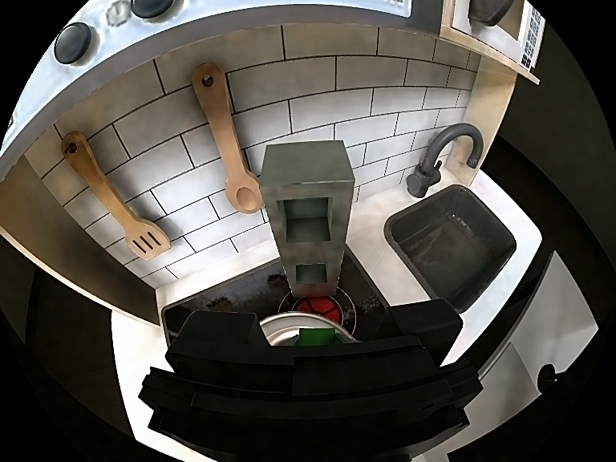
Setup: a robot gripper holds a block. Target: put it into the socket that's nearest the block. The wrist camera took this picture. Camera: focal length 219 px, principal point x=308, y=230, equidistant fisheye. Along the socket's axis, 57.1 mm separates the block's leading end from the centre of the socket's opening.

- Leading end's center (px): x=314, y=336
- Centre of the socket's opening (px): x=311, y=274
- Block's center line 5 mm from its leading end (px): x=314, y=341
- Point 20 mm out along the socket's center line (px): x=312, y=295
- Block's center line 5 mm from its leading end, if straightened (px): x=314, y=342
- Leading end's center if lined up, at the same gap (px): x=314, y=336
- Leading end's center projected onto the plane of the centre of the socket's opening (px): x=311, y=274
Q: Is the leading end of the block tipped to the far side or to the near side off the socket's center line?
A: Far side
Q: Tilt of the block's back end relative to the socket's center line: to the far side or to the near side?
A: Near side
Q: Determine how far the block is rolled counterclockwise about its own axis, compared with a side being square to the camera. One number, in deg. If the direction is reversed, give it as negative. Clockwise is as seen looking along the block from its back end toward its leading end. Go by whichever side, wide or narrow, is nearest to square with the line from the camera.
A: -7
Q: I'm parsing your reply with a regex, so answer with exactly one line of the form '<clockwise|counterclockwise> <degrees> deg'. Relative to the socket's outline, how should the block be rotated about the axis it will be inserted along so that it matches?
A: counterclockwise 8 deg
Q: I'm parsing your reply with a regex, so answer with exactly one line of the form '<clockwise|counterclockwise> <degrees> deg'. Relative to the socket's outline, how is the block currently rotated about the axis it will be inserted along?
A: clockwise 8 deg
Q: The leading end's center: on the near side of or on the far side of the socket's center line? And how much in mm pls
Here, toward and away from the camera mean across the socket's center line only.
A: Unclear from this view: somewhere between 5.0 mm to the near side and 4.0 mm to the far side. I'd look again from closer, or from another side.
